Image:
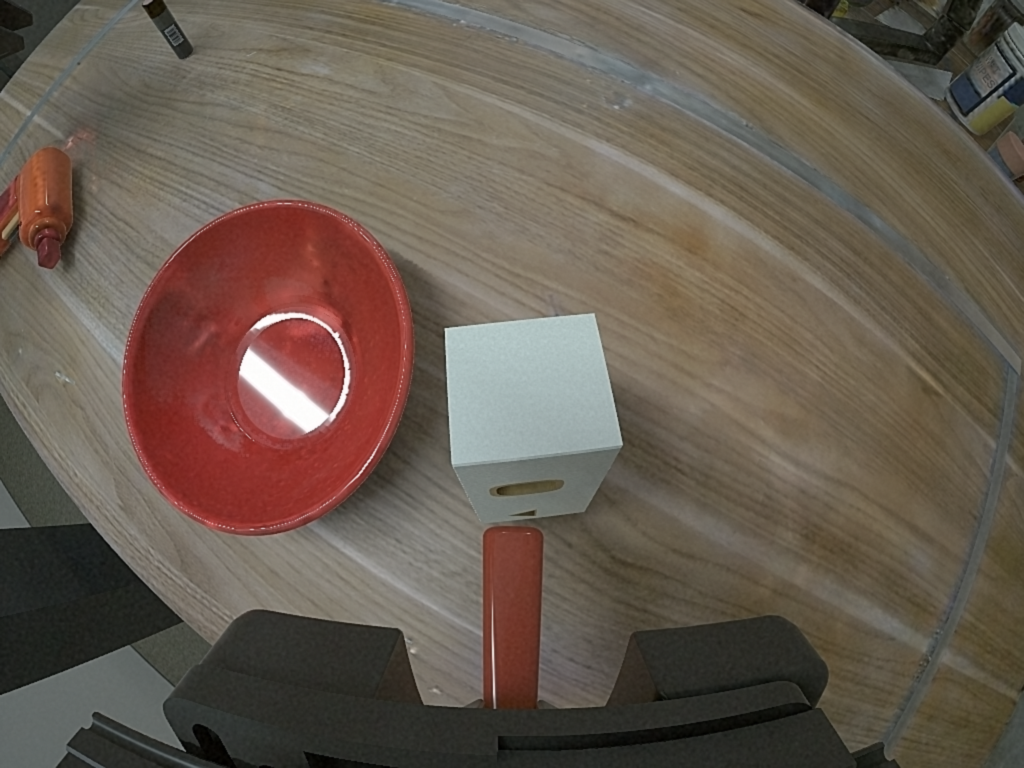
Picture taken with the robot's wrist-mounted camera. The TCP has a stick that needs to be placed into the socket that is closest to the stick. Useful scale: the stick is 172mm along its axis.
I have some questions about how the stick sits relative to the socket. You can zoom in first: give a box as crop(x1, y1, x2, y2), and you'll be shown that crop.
crop(330, 410, 680, 760)
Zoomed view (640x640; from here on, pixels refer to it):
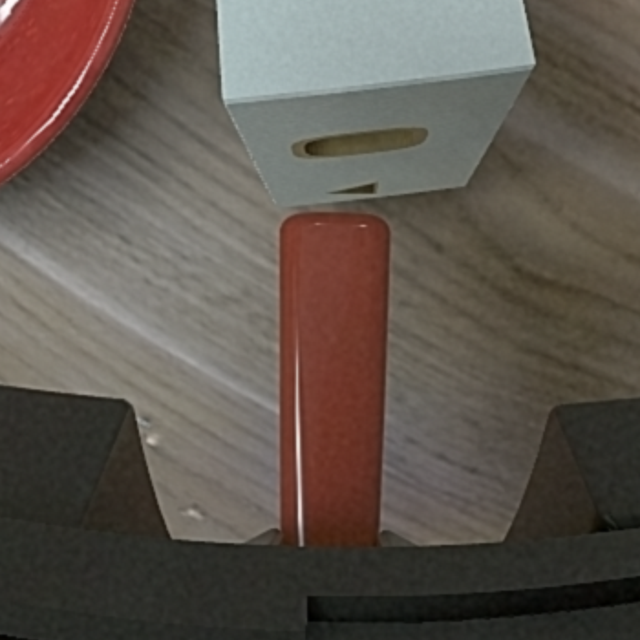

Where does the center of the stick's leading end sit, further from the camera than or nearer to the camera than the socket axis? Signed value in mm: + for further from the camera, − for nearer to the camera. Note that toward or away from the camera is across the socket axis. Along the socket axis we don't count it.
-0.8

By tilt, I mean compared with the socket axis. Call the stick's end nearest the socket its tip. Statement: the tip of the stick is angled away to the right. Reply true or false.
true

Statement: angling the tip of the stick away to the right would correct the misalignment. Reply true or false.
false

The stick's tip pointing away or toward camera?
away

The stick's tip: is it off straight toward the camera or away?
Away, by 3°.

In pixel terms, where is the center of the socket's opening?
(359, 143)

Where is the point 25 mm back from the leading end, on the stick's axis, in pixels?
(333, 348)

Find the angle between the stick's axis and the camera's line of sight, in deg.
78°

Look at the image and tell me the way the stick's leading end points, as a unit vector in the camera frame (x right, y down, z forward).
[0.02, -0.87, 0.49]

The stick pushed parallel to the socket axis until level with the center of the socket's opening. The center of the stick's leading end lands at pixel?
(328, 146)
